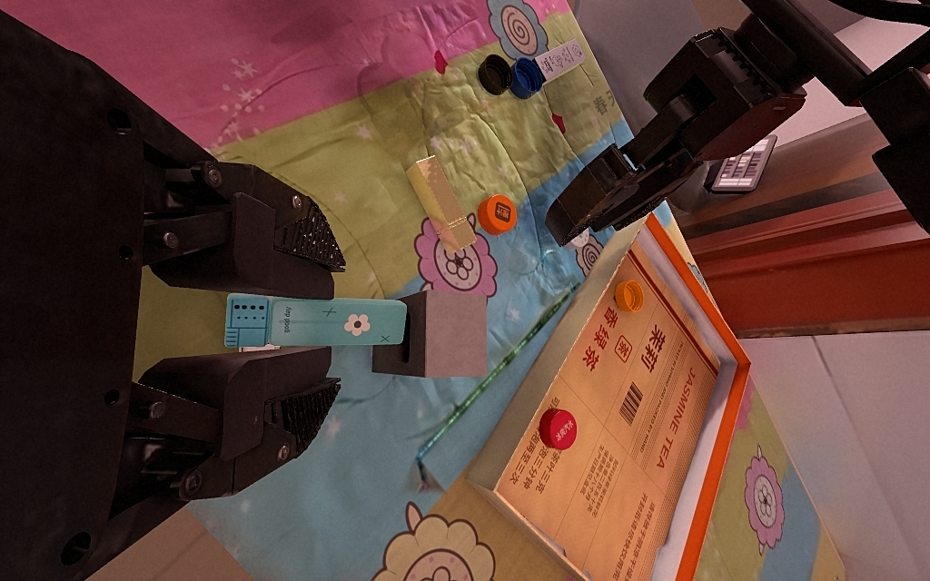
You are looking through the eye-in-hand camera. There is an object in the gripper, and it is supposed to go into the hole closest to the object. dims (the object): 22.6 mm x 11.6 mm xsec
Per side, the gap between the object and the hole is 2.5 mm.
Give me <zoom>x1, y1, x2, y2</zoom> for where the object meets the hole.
<zoom>230, 210, 470, 450</zoom>
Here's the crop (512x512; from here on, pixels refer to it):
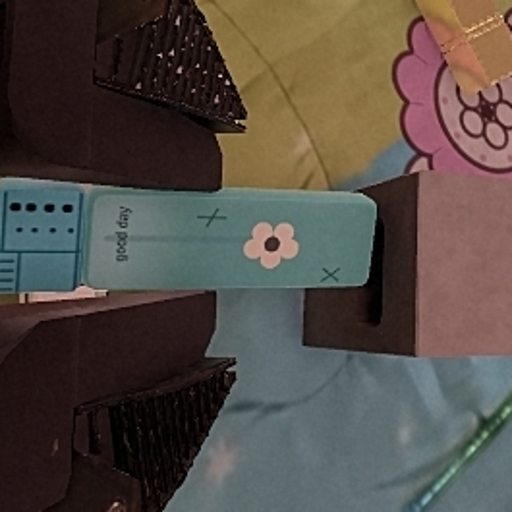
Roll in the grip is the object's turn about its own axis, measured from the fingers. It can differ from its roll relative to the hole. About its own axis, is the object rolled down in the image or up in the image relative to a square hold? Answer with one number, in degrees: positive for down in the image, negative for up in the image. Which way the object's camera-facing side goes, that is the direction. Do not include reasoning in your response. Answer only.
+15
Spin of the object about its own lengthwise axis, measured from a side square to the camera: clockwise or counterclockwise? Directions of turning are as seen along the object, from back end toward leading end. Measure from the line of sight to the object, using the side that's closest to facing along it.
Clockwise
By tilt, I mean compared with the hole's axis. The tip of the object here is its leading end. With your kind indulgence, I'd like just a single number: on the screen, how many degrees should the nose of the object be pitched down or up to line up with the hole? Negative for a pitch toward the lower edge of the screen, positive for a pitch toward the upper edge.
-2°
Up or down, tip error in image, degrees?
Up 2°
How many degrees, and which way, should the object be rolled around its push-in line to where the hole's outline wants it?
19° counterclockwise.
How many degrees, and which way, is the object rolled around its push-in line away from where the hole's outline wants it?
19° clockwise.
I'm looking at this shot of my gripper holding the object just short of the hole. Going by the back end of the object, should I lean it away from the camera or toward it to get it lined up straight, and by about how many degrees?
Toward the camera, 2°
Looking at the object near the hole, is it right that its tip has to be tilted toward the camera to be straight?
No
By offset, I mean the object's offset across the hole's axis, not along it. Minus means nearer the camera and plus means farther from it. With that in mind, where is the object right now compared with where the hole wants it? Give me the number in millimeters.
-1.9 mm
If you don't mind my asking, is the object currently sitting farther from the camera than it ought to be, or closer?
closer
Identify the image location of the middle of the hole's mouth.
(369, 272)
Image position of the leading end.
(368, 239)
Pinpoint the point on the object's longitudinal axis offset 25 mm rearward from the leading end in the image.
(269, 238)
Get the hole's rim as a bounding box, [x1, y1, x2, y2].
[354, 215, 384, 327]
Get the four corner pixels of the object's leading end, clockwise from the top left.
(365, 193), (381, 202), (370, 287), (355, 274)
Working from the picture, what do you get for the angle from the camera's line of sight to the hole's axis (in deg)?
66
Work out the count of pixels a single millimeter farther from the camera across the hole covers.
1.6
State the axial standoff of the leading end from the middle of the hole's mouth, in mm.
1.7
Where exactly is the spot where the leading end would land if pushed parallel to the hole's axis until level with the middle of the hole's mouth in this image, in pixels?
(374, 239)
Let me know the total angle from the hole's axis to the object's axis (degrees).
3
